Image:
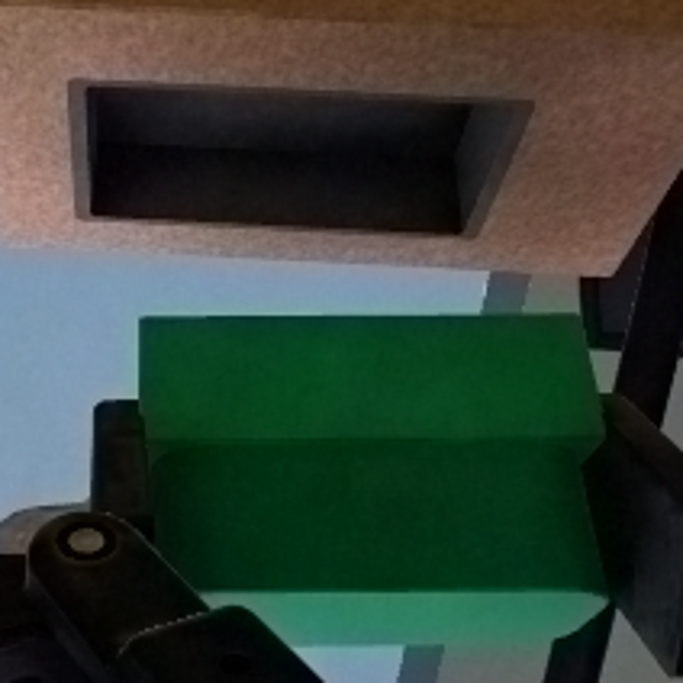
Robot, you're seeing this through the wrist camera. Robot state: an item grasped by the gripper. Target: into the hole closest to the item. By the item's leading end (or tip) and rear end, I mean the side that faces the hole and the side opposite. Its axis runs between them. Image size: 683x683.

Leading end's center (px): (344, 365)
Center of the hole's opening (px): (287, 165)
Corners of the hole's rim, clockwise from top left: (84, 85), (517, 105), (462, 235), (90, 216)
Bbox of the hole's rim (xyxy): [84, 85, 517, 235]
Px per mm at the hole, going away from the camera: 3.9
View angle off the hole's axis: 51°
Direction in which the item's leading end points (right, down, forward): [-0.01, -0.86, 0.51]
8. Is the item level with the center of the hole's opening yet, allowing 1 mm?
No
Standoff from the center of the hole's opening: 32 mm
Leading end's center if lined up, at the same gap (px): (290, 333)
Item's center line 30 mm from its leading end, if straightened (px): (353, 554)
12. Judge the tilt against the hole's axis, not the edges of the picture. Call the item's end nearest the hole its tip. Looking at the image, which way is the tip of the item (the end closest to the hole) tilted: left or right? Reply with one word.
left
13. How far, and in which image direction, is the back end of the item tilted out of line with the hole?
3° to the right
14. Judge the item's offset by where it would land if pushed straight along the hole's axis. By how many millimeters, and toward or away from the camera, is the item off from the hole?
10 mm away from the camera.
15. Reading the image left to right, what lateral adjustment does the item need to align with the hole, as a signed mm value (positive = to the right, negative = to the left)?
-8 mm
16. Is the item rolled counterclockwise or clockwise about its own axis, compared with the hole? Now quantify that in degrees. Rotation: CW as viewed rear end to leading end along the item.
Counterclockwise, 1°
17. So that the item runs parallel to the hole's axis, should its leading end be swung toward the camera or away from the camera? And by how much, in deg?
Away, 3°
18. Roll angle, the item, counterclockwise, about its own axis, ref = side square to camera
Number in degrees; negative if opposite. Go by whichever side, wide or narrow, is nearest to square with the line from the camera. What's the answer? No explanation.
-11
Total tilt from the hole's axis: 4°
